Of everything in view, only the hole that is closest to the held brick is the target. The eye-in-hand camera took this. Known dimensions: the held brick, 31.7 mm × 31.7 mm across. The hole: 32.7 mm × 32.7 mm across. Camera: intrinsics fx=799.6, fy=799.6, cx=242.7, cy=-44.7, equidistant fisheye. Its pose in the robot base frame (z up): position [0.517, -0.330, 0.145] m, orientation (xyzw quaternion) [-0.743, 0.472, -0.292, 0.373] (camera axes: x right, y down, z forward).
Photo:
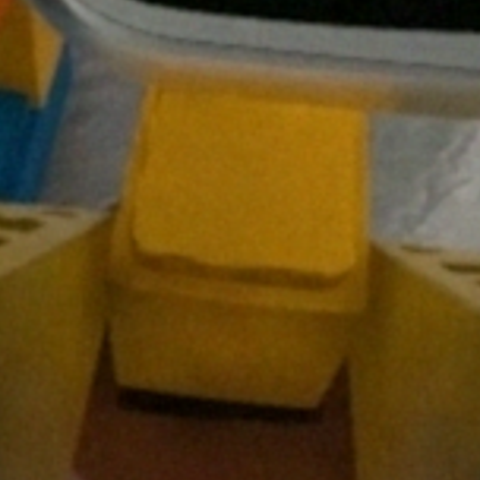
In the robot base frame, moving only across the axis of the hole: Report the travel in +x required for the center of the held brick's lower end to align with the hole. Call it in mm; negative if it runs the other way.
-2
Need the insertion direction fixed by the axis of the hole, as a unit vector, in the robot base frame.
[0.00, 0.00, -1.00]
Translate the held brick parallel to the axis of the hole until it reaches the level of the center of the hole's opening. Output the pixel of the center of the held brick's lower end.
(225, 323)
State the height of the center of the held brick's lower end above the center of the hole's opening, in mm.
4 mm
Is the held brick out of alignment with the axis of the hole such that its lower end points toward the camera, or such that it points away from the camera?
Away
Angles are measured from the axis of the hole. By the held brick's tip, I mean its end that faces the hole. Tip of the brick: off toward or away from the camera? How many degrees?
Away, 7°
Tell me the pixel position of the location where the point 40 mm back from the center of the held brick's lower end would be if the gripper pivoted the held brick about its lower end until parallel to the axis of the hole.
(247, 156)
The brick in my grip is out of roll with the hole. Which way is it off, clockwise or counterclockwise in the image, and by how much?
Clockwise, by 3°.
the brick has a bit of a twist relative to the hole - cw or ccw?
cw
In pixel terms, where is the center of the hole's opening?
(223, 333)
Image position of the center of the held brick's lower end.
(227, 311)
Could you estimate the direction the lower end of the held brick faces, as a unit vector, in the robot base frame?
[0.11, 0.05, -0.99]
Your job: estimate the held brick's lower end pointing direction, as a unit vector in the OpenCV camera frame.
[-0.08, 0.76, 0.65]
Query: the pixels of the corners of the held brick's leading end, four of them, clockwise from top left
(148, 220), (324, 242), (316, 408), (117, 384)
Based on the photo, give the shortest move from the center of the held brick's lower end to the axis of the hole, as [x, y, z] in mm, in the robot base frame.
[-1.9, -0.5, 0.0]
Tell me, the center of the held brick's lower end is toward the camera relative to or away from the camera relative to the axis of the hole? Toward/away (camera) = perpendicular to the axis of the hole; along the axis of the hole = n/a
Away
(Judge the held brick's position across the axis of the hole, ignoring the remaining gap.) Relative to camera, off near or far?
Far
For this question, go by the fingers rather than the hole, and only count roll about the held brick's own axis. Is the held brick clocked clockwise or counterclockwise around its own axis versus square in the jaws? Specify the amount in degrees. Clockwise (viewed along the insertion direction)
Clockwise, 1 degree
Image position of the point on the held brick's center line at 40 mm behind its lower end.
(248, 185)
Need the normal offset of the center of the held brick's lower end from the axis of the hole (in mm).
2 mm
